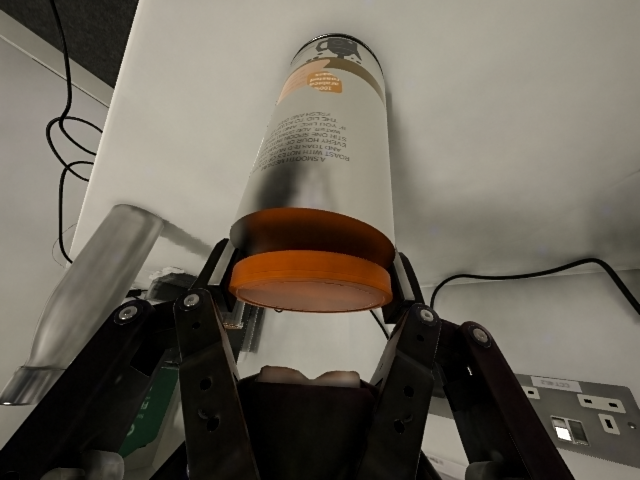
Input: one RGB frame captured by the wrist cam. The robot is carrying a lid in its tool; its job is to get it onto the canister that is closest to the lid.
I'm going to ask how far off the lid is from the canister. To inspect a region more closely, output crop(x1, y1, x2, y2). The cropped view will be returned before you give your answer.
crop(220, 110, 530, 420)
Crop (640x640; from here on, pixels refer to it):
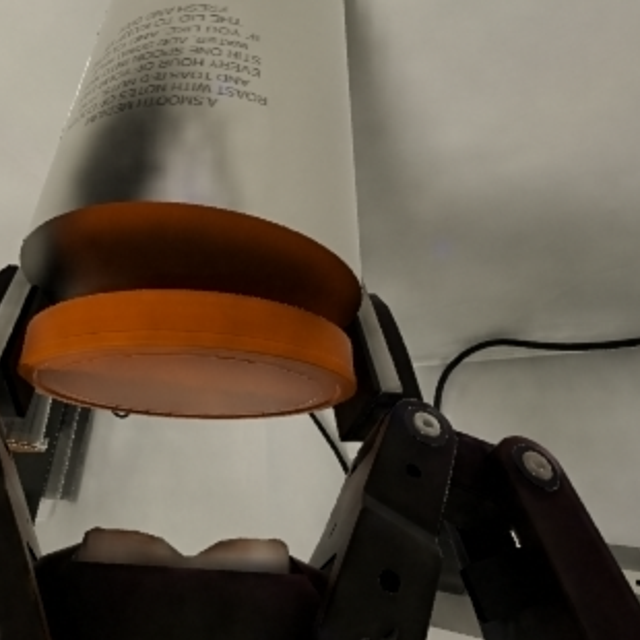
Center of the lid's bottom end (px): (189, 353)
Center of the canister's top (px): (189, 301)
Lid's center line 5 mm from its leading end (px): (188, 374)
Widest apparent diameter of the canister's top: 347 px
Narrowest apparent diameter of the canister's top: 145 px
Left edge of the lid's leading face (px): (33, 344)
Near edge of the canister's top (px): (200, 204)
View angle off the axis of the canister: 67°
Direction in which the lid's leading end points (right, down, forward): [0.04, -0.89, 0.46]
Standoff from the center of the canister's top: 7.0 mm
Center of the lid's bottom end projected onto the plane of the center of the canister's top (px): (193, 327)
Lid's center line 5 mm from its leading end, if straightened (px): (187, 373)
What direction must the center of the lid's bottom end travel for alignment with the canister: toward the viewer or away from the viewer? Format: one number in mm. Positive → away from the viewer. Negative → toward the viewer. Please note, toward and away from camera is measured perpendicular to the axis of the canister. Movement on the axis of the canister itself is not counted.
-16.1
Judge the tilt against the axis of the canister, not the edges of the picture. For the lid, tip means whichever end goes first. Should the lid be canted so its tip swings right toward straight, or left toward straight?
Right
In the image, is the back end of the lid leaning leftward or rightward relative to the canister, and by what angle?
Rightward, 4°
